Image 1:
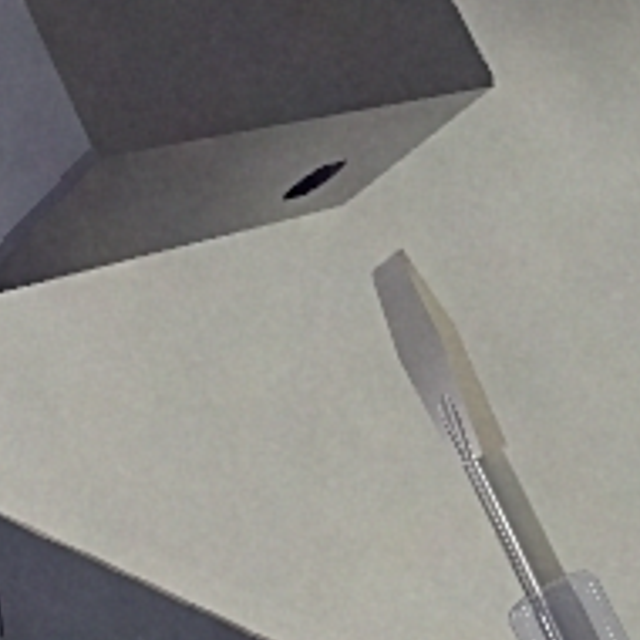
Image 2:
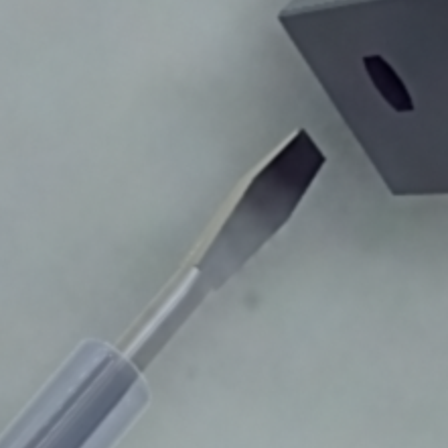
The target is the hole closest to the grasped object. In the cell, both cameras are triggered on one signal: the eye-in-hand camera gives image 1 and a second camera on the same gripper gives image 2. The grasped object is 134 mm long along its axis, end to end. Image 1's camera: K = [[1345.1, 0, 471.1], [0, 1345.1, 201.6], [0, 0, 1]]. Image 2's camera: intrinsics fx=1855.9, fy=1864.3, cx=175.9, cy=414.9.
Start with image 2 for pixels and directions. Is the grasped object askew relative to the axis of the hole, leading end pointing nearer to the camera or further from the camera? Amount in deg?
further, 2°

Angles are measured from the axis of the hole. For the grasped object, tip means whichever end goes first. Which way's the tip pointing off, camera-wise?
Away from the camera.

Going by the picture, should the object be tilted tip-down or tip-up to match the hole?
tip-down

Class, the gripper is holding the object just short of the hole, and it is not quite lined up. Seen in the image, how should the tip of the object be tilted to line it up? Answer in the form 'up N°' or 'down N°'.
down 4°

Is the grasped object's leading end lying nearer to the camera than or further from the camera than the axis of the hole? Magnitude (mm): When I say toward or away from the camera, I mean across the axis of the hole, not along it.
further, 2.4 mm
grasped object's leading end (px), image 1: (386, 261)
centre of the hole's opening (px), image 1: (313, 180)
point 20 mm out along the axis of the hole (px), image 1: (453, 463)
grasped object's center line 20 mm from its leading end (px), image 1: (527, 546)
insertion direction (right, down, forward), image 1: [-0.45, -0.88, 0.17]
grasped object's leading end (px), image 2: (312, 143)
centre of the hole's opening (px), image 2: (388, 83)
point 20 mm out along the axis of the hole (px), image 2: (206, 264)
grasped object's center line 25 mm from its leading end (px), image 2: (100, 391)
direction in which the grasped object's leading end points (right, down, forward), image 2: [0.60, -0.72, 0.35]
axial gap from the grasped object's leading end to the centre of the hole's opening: 6.5 mm
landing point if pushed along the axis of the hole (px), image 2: (369, 87)
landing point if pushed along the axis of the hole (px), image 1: (343, 173)

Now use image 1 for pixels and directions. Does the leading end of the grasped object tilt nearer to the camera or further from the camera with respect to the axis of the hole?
further

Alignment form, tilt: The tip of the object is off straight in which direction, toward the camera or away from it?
The tip is off straight by 5° away from the camera.

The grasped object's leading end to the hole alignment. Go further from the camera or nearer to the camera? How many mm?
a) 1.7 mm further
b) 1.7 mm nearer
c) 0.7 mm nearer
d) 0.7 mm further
b

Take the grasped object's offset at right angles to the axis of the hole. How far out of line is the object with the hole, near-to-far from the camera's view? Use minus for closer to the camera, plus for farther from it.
+1.7 mm
